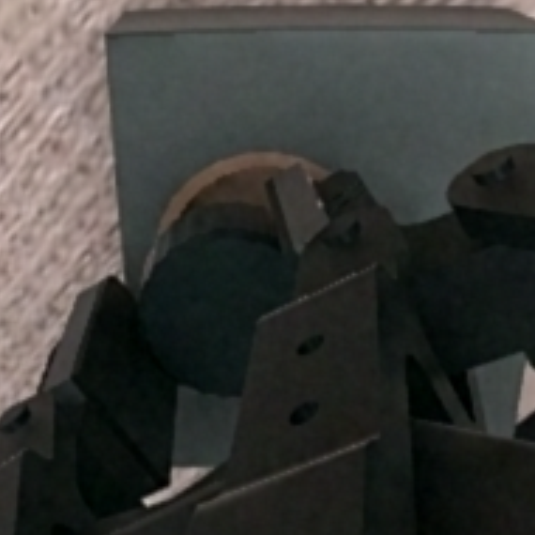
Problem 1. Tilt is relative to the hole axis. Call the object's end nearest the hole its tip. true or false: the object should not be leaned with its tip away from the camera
true
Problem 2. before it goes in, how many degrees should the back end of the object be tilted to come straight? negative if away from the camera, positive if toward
-4°
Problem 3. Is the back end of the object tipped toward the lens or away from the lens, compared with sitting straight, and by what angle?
Toward the lens, 4°
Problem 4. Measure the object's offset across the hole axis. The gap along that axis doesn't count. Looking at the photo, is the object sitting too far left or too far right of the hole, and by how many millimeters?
Too far left, 6.2 mm
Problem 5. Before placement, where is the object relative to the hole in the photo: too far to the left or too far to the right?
It's too far to the left.
